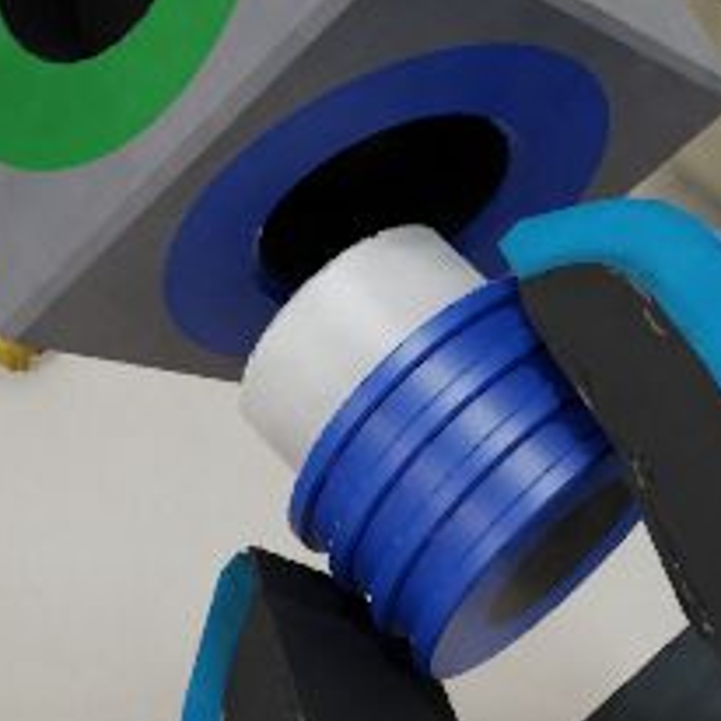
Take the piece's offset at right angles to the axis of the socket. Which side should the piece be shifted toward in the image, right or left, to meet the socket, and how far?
Right, 11.5 mm
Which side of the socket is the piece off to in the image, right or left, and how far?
Left, 11.5 mm
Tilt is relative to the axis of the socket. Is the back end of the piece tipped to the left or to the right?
right
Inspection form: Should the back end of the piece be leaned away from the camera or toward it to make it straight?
The back end should be leaned 5° toward the camera.
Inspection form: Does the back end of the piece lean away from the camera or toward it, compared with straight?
The back end leans 5° away from the camera.
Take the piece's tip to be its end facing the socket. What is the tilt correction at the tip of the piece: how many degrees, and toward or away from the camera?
5° away from the camera
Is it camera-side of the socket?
No.
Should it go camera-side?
Yes.
